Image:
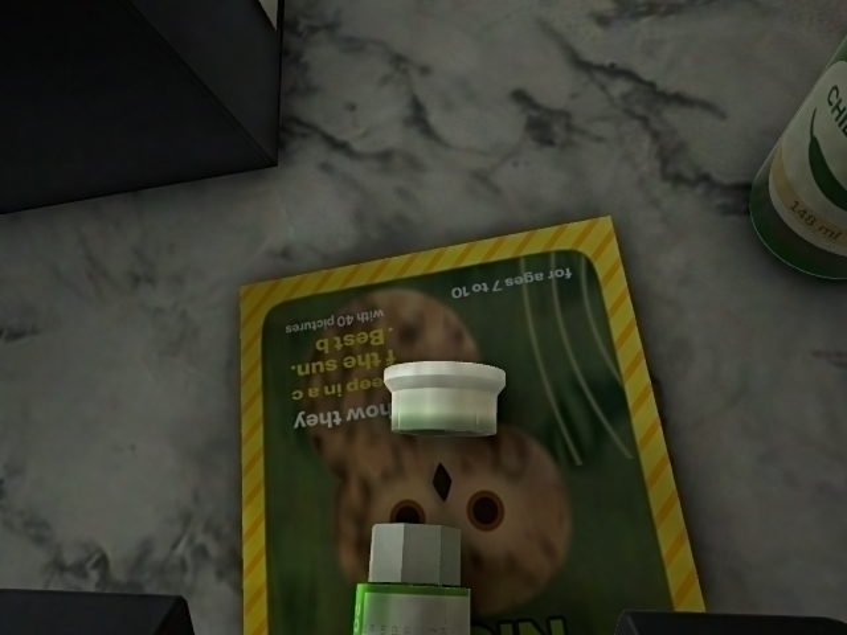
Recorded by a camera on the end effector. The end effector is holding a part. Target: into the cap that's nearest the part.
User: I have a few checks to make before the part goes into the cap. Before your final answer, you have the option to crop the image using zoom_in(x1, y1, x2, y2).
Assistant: zoom_in(270, 365, 540, 635)
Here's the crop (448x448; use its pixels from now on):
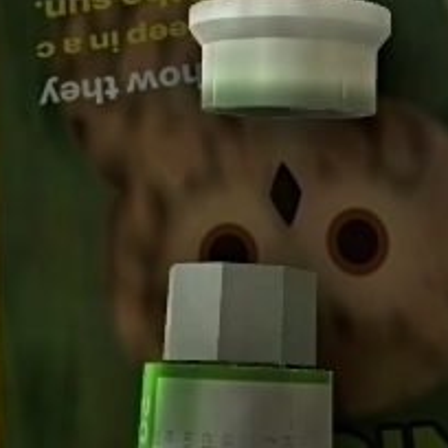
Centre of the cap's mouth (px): (288, 112)
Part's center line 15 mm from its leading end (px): (237, 374)
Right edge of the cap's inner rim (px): (365, 114)
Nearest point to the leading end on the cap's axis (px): (285, 271)
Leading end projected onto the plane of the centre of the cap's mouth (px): (246, 111)
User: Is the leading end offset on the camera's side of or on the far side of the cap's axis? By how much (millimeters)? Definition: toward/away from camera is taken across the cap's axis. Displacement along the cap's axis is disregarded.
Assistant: Hard to tell from this view: probably between 14.0 mm to the camera's side and 9.0 mm to the far side. A closer look or another angle would help.
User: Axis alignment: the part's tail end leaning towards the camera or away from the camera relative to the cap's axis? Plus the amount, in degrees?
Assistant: 11° towards
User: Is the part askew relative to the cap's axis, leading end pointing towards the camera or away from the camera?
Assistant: Away
